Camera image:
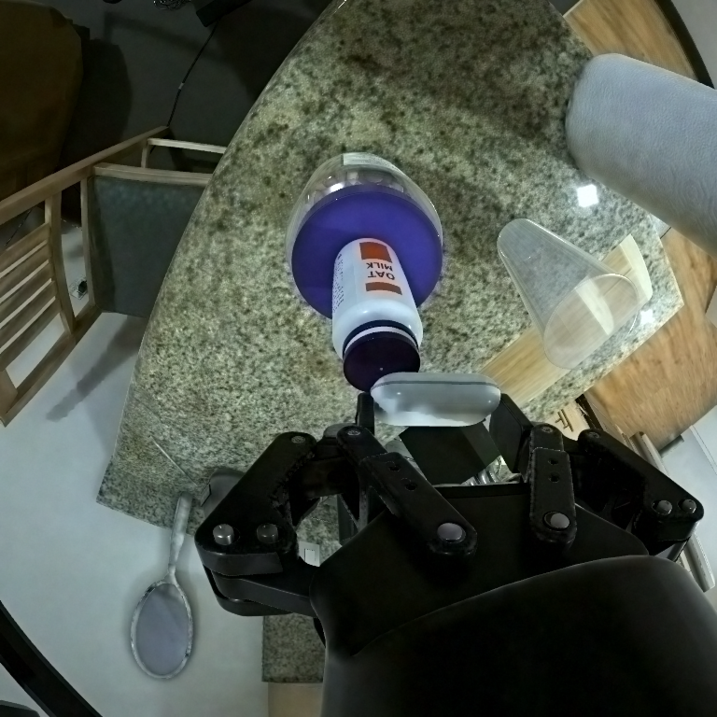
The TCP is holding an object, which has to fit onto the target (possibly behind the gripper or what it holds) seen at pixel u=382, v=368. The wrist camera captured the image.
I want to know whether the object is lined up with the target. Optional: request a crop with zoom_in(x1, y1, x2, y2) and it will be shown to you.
zoom_in(240, 170, 550, 480)
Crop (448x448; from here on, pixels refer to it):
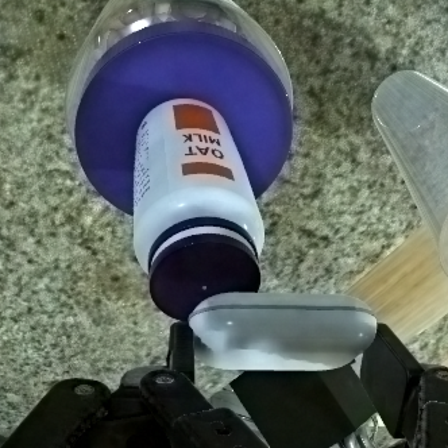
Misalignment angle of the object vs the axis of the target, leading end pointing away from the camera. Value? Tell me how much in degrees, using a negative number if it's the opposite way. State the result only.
-25
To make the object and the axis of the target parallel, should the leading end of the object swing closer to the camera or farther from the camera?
Farther
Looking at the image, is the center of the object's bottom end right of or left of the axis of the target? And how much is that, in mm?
Right, 22.8 mm
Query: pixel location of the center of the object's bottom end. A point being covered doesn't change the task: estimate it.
(279, 307)
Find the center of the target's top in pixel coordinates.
(205, 286)
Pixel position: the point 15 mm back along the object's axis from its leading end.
(280, 352)
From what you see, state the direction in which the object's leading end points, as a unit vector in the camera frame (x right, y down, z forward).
[0.04, -0.93, 0.37]
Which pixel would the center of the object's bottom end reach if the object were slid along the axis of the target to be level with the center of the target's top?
(272, 281)
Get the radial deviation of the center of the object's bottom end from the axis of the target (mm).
23.3 mm
